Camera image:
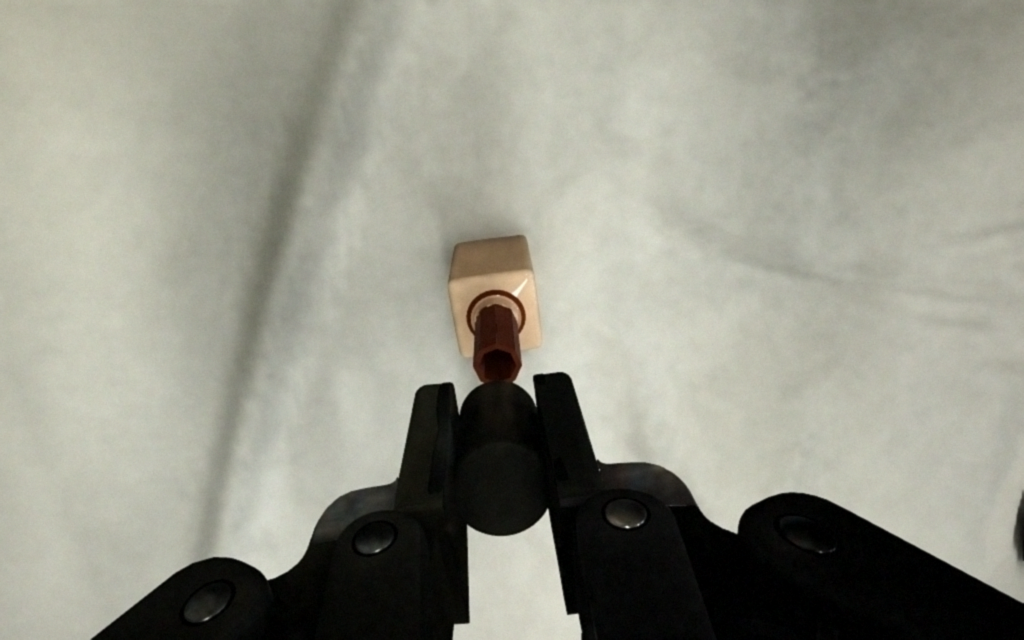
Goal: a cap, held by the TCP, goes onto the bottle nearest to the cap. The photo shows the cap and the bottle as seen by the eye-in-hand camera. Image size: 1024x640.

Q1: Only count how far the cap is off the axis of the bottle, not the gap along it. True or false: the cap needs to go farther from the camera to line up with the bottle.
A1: True

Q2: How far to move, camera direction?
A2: 2.4 mm away from the camera.

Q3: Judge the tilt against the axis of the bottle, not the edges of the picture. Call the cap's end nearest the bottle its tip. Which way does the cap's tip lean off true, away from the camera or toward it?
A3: Away

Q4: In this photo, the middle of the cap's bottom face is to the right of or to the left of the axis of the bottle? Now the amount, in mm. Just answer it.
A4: Left, 0.1 mm
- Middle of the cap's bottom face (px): (498, 417)
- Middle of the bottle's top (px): (497, 365)
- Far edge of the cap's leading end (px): (499, 454)
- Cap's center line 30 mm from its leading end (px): (500, 477)
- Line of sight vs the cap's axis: 19°
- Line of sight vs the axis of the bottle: 27°
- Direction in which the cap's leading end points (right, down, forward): [-0.03, -0.18, 0.98]
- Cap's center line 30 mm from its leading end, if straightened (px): (501, 511)
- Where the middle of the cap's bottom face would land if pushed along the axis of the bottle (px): (496, 357)
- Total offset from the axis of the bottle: 2.4 mm
